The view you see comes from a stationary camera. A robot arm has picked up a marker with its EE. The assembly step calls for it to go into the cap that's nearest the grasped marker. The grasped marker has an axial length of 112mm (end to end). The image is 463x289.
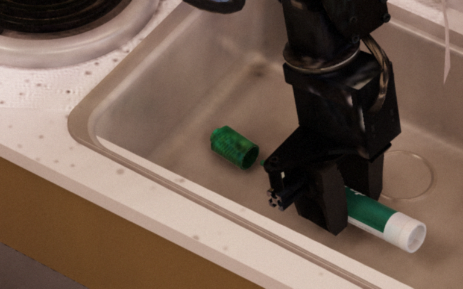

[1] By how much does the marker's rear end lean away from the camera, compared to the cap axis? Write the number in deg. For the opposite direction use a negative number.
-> -8.4
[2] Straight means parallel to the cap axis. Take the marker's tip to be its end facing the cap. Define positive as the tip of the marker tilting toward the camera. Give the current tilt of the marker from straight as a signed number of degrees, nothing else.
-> -8.4
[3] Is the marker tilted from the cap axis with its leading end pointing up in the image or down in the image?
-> Down
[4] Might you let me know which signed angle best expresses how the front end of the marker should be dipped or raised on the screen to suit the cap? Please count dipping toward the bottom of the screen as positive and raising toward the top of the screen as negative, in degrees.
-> -5.7°
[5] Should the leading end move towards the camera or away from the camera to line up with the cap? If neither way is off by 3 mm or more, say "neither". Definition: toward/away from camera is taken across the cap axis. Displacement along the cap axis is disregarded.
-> neither
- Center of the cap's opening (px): [250, 157]
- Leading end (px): [261, 162]
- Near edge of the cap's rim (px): [245, 154]
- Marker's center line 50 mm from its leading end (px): [327, 194]
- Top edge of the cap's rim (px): [256, 147]
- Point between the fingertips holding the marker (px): [344, 209]
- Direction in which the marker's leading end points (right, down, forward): [-0.73, -0.36, 0.58]
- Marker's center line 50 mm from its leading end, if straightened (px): [328, 205]
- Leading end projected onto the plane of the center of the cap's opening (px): [252, 156]
